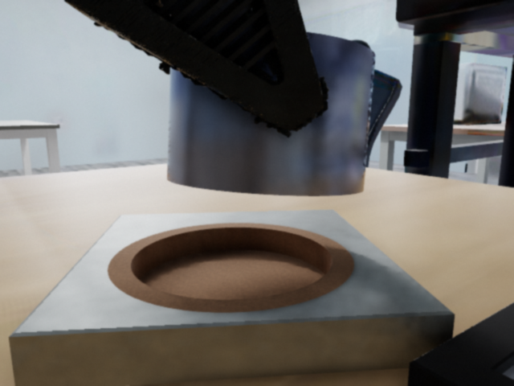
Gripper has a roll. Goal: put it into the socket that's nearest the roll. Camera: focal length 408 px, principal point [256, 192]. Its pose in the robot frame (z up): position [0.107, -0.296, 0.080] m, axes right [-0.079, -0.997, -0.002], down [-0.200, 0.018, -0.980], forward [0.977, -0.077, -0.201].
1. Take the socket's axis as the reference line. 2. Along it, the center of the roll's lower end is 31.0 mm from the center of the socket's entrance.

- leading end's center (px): [265, 182]
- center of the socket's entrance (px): [233, 255]
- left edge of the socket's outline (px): [134, 255]
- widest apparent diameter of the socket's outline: 201 px
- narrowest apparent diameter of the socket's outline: 72 px
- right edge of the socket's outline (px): [330, 254]
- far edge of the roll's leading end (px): [261, 174]
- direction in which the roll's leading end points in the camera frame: [-0.06, 0.99, 0.12]
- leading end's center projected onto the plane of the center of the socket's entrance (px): [264, 250]
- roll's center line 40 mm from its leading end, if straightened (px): [265, 87]

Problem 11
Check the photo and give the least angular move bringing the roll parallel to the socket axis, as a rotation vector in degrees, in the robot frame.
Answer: [-4, -4, 0]

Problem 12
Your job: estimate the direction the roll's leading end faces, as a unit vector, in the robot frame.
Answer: [-0.07, 0.06, -1.00]

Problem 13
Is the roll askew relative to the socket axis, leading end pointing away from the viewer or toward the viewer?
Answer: toward

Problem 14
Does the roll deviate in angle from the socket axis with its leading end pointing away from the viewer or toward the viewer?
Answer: toward

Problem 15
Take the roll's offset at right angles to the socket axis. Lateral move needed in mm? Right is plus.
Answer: -14.1 mm

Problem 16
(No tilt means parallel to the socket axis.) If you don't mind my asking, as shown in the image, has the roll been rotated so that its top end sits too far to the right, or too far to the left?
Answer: Its top end sits 3° too far to the right.

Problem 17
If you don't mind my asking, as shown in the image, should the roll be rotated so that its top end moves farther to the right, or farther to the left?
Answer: Its top end should move 3° farther to the left.

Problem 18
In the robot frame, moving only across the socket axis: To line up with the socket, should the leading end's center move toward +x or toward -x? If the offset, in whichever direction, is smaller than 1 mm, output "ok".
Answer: -x

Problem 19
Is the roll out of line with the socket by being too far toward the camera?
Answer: No
